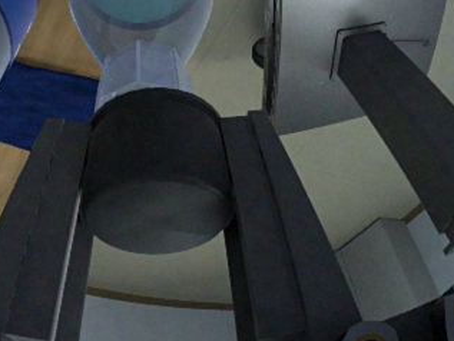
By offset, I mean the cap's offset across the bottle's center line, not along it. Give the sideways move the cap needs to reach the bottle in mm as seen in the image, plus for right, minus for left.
-2.9 mm

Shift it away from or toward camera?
Away
